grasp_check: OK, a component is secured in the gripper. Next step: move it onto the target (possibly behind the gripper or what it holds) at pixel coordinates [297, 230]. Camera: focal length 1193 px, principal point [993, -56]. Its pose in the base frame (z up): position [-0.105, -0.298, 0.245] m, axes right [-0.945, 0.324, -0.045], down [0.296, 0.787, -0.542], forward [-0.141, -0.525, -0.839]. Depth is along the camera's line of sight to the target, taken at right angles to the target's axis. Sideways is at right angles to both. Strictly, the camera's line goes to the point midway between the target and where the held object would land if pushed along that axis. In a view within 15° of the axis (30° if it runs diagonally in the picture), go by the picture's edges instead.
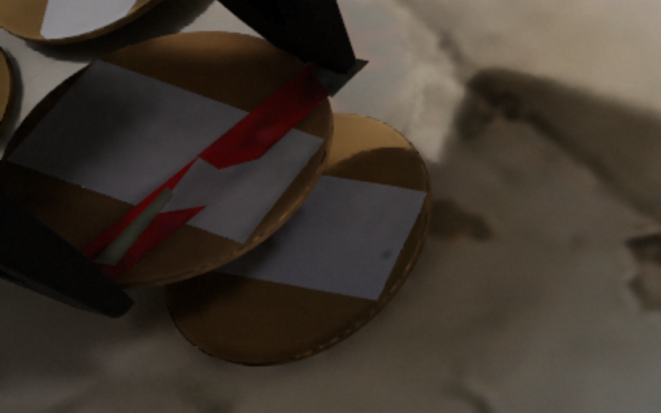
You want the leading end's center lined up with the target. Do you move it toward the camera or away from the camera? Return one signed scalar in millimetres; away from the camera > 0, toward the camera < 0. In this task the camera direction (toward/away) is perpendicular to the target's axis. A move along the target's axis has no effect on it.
-9.8
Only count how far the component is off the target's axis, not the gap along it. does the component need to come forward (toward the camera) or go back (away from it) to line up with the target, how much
forward, 9.8 mm
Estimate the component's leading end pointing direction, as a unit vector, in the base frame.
[0.26, 0.04, -0.97]
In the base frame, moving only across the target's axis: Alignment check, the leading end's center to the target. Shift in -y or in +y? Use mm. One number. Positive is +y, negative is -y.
7.1
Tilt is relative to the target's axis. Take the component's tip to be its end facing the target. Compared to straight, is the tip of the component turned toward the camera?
No
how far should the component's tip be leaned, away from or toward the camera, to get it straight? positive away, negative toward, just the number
-8°
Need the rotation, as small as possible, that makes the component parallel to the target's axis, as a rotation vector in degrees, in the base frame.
[-2, 15, 0]
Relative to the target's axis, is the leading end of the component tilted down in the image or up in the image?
down
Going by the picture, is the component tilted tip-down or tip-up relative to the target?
tip-down
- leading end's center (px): [173, 153]
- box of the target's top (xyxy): [162, 112, 428, 364]
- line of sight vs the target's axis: 37°
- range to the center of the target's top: 30.4 cm
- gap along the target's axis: 32.0 mm
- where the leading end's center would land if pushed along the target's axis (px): [265, 211]
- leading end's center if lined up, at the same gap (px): [208, 174]
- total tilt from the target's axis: 15°
